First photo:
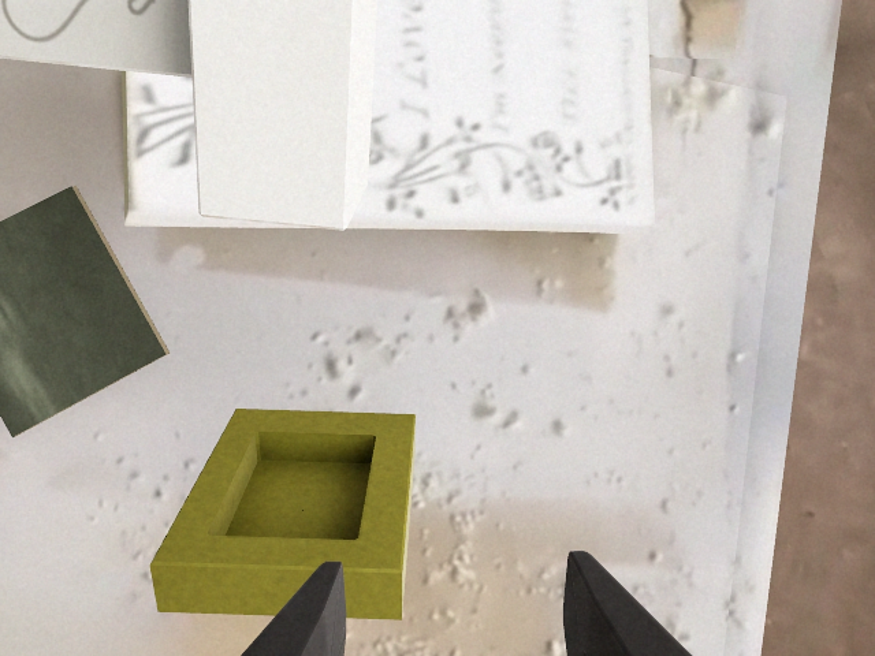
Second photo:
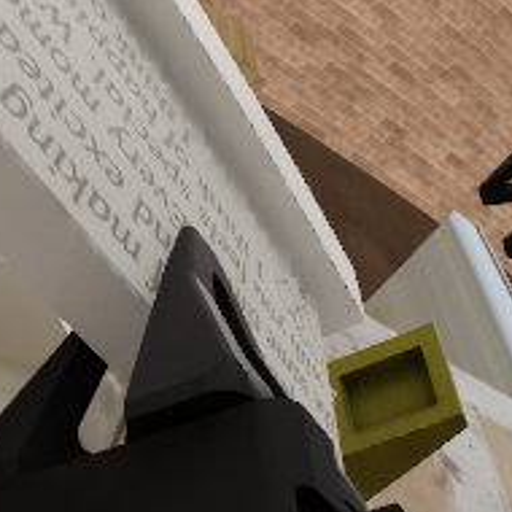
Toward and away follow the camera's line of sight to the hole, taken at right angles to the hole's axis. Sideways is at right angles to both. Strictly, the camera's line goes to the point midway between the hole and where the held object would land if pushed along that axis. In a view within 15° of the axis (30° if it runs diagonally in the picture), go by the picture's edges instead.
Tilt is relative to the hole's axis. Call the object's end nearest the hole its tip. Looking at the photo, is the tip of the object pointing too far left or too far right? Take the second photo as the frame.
It's pointing too far left.
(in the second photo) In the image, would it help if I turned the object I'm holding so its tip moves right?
Yes
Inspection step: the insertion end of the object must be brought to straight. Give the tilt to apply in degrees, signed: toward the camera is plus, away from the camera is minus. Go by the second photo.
-3°
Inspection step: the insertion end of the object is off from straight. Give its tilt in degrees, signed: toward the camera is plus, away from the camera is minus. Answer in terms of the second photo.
3°
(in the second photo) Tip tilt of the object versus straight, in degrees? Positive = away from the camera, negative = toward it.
-3°
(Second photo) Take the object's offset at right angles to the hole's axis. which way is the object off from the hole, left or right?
left
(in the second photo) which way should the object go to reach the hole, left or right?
right
